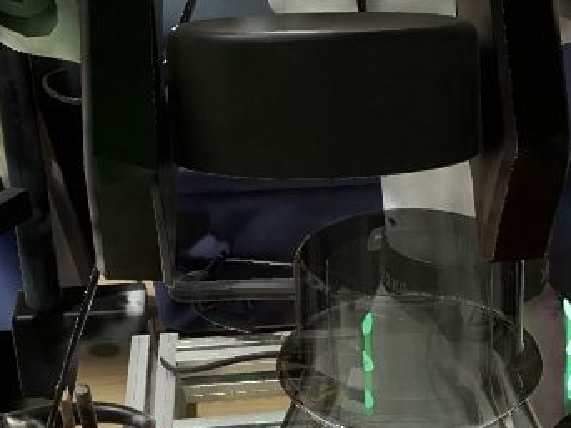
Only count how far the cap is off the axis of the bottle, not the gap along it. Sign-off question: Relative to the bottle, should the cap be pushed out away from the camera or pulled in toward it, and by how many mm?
Out away from the camera, 9.1 mm
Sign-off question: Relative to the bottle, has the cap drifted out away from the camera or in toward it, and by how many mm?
In toward the camera, 9.1 mm
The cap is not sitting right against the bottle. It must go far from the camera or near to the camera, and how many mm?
Far from the camera, by 9.1 mm.
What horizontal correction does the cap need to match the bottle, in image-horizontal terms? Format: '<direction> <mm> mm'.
right 7.8 mm
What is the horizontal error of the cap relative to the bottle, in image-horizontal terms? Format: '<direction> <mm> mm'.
left 7.8 mm
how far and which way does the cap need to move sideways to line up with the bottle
7.8 mm right
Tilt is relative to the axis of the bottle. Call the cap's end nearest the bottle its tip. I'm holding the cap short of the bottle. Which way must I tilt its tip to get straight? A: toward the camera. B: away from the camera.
B
